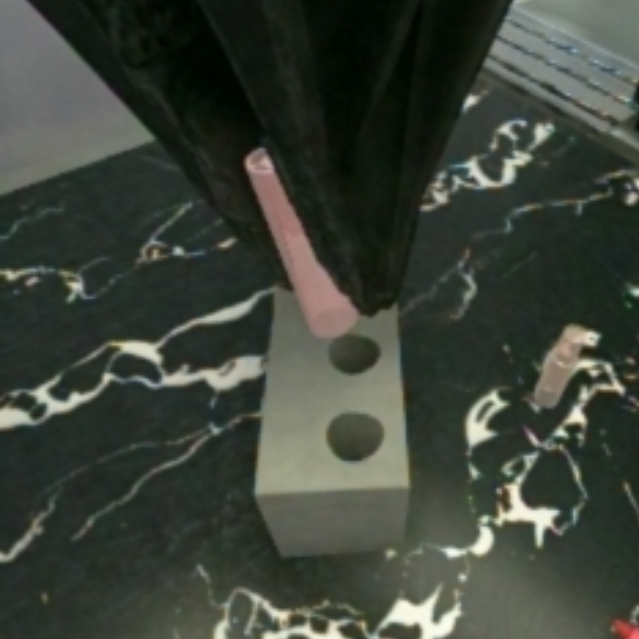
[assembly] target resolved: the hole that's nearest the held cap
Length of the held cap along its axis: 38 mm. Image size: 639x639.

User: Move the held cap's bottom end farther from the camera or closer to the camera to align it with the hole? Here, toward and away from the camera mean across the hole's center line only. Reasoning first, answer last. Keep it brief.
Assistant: Lower end at (333, 321), hole at (353, 353)
Gap along the axis ≈ 19.5 mm
Pushed straight in, it lands at (337, 372)
Its miss has a component of 17.8 px closer to the camera
Scale that way ≈ 2.9 px/mm
Offset = 17.8 / 2.9 = 6.1 mm
So: Farther
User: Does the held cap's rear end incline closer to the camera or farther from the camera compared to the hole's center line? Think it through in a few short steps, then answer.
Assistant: Lower end at (333, 321)
20 mm back along its center line: (308, 246)
If it were straight, that would be at (326, 253)
The difference has a component of 9.9 px farther from the camera
At about 3.23 px/mm, that's 9.9 / 3.23 = 3.1 mm
Its rear end leans asin(3.1 / 20) = 9° that way, so its lower end points closer to the camera
So: Farther
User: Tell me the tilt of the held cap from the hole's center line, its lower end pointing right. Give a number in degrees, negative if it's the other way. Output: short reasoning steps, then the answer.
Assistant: Lower end at (333, 321)
20 mm back along its center line: (308, 246)
If it were straight, that would be at (326, 253)
The difference has a component of 18.2 px left
At about 4.98 px/mm, that's 18.2 / 4.98 = 3.7 mm
Its rear end leans asin(3.7 / 20) = 11° that way, so its lower end points right
So: 11
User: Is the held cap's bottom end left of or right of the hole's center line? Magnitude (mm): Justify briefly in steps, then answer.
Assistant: Lower end at (333, 321), hole at (353, 353)
Gap along the axis ≈ 19.5 mm
Pushed straight in, it lands at (337, 372)
Its miss has a component of 17.3 px left
Scale that way ≈ 3.77 px/mm
Offset = 17.3 / 3.77 = 4.6 mm
So: Left, 4.6 mm
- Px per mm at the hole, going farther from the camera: 2.8
